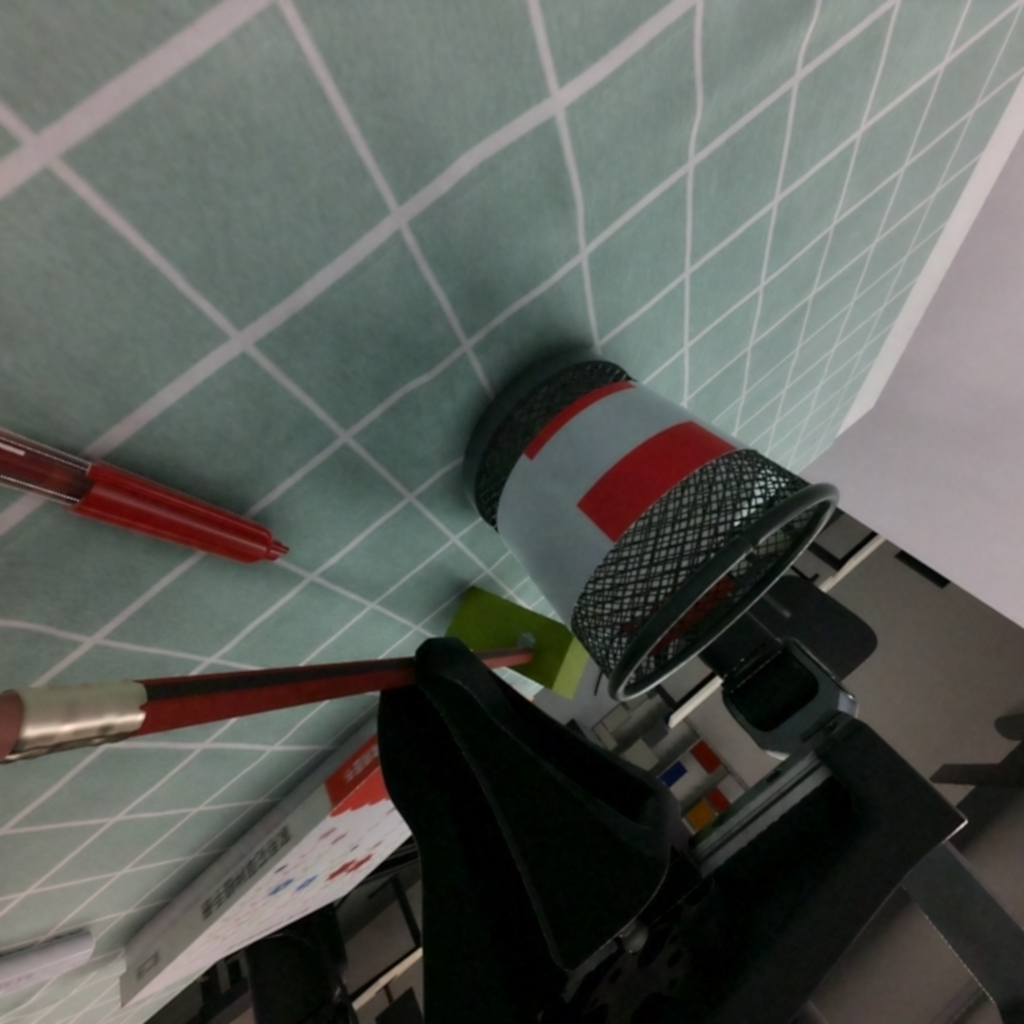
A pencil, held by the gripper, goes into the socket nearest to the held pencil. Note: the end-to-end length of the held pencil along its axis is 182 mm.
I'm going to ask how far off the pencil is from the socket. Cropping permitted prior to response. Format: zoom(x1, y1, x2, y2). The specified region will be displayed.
zoom(490, 590, 590, 690)
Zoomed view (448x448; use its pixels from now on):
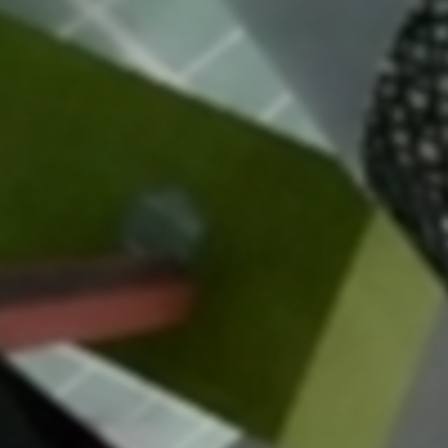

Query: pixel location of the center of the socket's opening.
(161, 230)

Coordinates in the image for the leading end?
(160, 289)

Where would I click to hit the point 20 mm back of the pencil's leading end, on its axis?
(93, 298)

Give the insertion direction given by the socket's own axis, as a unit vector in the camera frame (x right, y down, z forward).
[0.31, 0.45, 0.84]

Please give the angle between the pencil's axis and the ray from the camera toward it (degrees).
19

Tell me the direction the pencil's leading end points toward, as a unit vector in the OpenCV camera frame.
[0.35, 0.25, 0.90]

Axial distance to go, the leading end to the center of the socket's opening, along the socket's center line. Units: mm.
3.5 mm

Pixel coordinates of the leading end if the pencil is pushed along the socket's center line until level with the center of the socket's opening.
(169, 295)

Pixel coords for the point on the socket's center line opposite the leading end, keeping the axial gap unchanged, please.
(152, 224)

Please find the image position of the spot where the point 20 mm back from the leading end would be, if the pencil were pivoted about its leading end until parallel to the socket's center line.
(100, 251)

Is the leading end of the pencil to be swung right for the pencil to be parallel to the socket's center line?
No

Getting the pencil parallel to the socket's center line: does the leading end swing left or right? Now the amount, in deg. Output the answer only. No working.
3 deg left

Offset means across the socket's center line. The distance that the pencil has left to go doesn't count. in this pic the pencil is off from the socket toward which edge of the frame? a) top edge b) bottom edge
b

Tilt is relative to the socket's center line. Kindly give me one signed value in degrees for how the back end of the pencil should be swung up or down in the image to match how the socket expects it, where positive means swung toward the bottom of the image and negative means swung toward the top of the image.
-12°

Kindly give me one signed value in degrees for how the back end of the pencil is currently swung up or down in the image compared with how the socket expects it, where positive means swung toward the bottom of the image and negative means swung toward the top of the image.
+12°
